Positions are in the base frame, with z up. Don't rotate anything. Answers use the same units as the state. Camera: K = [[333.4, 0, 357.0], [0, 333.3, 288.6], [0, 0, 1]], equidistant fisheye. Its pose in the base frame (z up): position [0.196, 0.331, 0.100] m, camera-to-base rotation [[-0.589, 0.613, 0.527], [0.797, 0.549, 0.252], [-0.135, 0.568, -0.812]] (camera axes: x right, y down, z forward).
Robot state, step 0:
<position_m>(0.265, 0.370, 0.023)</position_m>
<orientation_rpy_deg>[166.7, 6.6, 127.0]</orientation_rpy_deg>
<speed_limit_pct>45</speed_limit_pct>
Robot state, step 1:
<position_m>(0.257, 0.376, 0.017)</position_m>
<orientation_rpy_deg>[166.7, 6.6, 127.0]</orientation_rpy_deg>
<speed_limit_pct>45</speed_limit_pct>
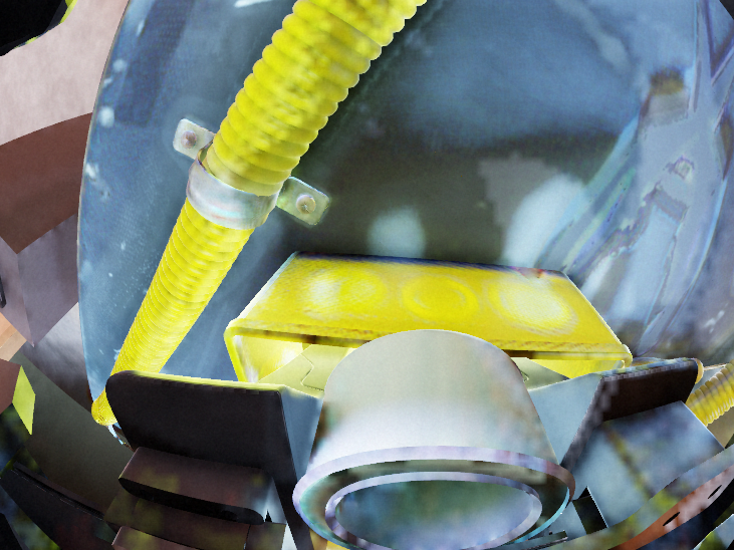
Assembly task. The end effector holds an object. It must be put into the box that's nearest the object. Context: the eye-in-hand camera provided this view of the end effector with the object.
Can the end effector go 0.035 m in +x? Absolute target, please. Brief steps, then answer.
Now at (0.257, 0.376, 0.017)
Move by (0.035, 0.000, 0.000)
x: 0.257 + 0.035 = 0.292
y: 0.376 + 0.000 = 0.376
z: 0.017 + 0.000 = 0.017
Final answer: (0.292, 0.376, 0.017)

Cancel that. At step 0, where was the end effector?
(0.265, 0.370, 0.023)
